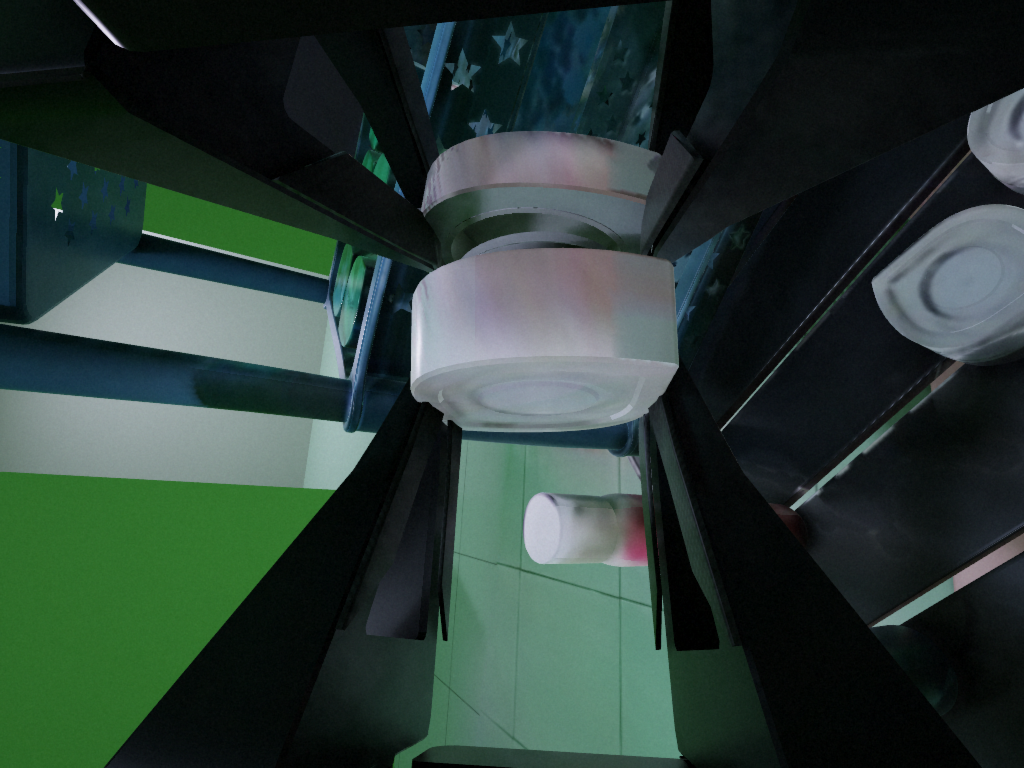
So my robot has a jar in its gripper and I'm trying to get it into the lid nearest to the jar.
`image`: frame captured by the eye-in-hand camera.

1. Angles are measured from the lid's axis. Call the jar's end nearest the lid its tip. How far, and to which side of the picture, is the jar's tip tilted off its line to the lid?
5° to the left
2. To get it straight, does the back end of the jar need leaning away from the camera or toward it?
Away from the camera
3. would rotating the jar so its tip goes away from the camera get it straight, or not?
no
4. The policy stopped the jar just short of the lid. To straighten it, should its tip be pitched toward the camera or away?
Its tip should be pitched toward the camera.
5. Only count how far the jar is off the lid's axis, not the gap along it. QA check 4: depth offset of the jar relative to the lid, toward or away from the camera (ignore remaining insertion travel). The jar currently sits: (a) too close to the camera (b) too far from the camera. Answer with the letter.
a
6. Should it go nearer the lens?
No
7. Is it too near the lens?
Yes
